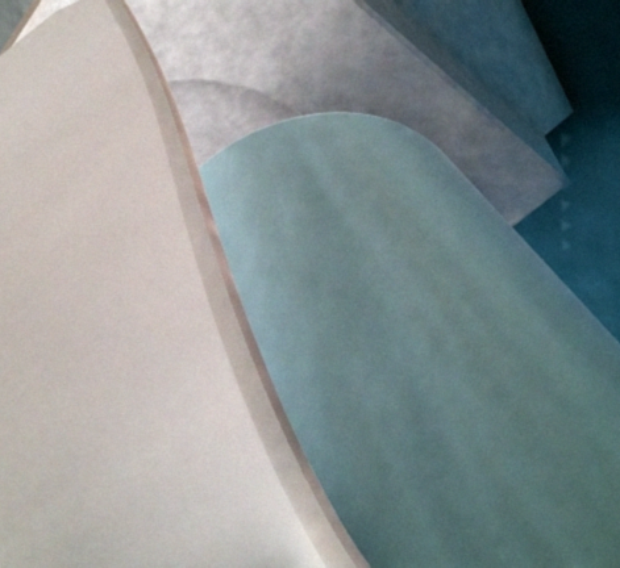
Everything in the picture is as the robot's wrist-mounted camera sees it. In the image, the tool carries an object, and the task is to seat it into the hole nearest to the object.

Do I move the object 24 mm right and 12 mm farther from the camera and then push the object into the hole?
No. That move goes the wrong way. Tilt the object's tail end 10° left, pivoting on its leading end. Move the object 24 mm left and 12 mm farther from the camera. Then push it straight in.
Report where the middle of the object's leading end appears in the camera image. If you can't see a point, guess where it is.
(311, 252)
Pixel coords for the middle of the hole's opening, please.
(202, 215)
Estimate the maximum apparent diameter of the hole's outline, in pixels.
301 px
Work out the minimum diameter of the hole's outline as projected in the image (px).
239 px
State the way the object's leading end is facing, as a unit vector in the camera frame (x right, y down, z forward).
[-0.22, -0.64, 0.74]
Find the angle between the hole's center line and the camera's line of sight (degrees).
38°
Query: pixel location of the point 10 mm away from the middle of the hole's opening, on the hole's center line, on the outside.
(201, 241)
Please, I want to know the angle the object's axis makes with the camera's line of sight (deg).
41°
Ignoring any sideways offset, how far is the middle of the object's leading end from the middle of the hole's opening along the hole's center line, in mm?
29 mm
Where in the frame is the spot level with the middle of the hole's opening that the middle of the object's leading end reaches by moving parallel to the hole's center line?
(301, 172)
